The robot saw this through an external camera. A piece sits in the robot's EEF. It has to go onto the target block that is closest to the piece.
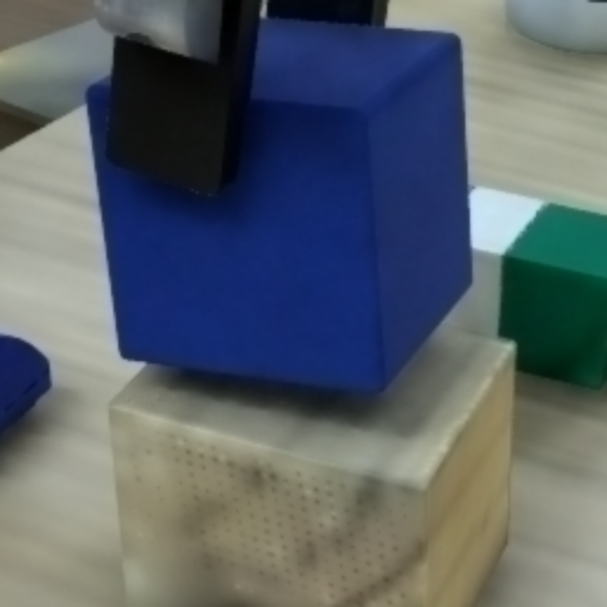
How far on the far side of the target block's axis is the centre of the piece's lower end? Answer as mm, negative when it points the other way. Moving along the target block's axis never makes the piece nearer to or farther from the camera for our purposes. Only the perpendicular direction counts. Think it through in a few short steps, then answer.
Bottom at (304, 323), target block at (322, 369)
Gap along the axis ≈ 6.7 mm
Pushed straight on, it lands at (304, 354)
Its miss has a component of 15.8 px away from the camera
Scale that way ≈ 2.82 px/mm
Offset = 15.8 / 2.82 = 5.6 mm
=> 5.6
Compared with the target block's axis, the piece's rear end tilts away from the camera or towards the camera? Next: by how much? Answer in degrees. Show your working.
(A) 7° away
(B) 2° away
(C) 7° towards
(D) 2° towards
Bottom at (304, 323)
50 mm back along its center line: (283, 68)
If it were straight, that would be at (305, 79)
The difference has a component of 13.0 px away from the camera
At about 2.23 px/mm, that's 13.0 / 2.23 = 5.8 mm
Its rear end leans asin(5.8 / 50) = 7° that way, so its bottom points towards the camera
=> A
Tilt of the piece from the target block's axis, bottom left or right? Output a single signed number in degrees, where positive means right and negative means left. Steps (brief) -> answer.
Bottom at (304, 323)
50 mm back along its center line: (283, 68)
If it were straight, that would be at (305, 79)
The difference has a component of 22.4 px left
At about 5.78 px/mm, that's 22.4 / 5.78 = 3.9 mm
Its rear end leans asin(3.9 / 50) = 4° that way, so its bottom points right
=> 4
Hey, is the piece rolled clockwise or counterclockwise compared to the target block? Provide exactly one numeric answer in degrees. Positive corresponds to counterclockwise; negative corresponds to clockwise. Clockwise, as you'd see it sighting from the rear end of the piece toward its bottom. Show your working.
Across its bottom, its midline runs from (177, 307) to (438, 341)
Matched to the target block, that would run from (177, 307) to (437, 341)
So it's rolled about 0°
=> 0
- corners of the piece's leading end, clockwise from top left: (104, 363), (240, 259), (487, 288), (382, 401)
